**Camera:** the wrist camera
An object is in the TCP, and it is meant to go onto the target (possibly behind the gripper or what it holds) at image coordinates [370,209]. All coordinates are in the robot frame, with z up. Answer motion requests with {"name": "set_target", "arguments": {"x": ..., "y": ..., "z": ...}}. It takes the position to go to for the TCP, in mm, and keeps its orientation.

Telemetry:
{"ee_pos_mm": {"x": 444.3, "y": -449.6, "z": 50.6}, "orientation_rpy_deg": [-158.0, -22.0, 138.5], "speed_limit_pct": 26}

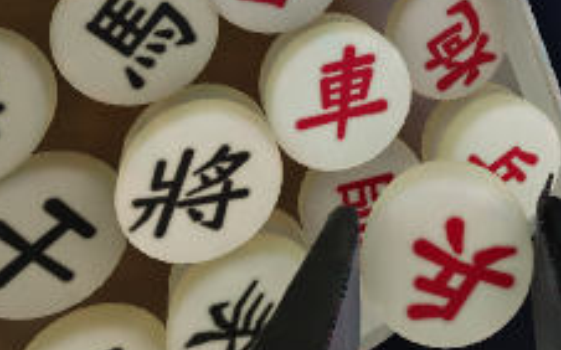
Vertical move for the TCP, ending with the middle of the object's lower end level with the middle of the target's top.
{"name": "set_target", "arguments": {"x": 444.3, "y": -449.6, "z": 21.2}}

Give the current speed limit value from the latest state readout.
26%
